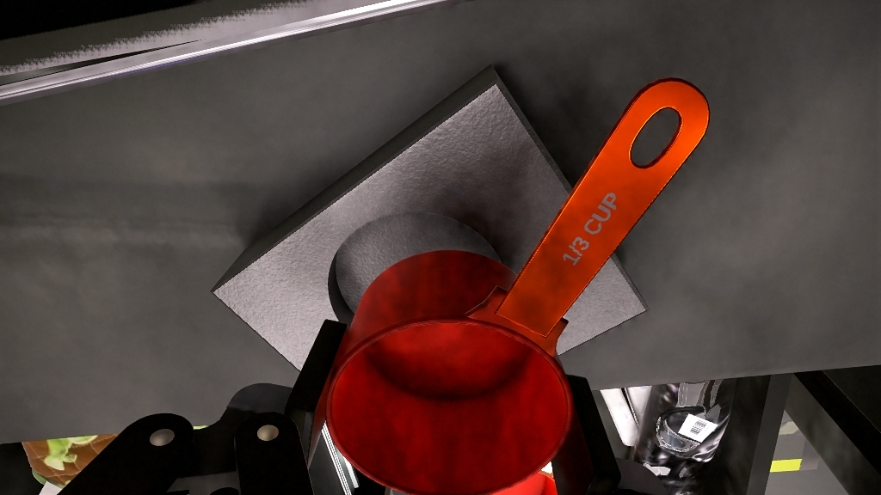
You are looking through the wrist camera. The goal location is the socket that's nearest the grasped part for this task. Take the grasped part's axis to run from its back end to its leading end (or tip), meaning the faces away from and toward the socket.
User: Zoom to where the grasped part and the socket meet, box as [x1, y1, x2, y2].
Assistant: [170, 35, 630, 495]
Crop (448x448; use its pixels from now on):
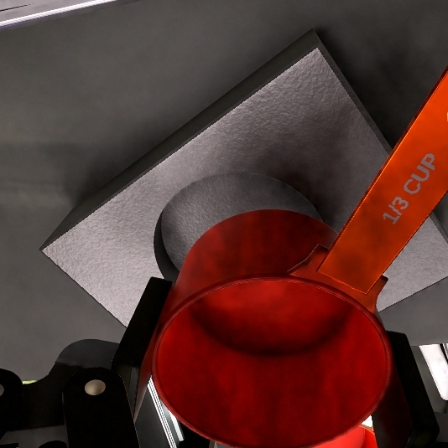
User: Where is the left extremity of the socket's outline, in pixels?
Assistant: [153, 245]
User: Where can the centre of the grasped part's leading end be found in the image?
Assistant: [271, 285]
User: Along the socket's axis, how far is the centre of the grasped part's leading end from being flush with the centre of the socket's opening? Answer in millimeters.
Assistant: 15.6 mm
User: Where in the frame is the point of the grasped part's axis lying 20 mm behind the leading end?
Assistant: [271, 325]
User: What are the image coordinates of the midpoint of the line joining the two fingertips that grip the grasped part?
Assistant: [273, 317]
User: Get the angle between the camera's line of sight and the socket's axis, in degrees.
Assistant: 33
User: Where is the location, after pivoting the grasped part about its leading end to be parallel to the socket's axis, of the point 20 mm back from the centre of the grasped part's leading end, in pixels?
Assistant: [269, 325]
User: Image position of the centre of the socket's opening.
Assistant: [241, 252]
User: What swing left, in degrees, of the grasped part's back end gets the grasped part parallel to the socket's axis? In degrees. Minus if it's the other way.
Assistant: 1
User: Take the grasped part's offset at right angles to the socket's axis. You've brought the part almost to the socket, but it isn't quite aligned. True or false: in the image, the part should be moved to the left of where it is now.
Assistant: True
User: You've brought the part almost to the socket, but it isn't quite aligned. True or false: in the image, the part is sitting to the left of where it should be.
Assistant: False
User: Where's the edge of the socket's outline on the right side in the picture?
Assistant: [328, 259]
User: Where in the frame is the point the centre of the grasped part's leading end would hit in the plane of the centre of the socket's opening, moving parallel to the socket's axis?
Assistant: [271, 259]
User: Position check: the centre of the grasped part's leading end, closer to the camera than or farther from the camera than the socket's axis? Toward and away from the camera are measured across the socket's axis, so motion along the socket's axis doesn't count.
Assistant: farther
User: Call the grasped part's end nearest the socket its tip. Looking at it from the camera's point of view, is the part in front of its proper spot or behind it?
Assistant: behind
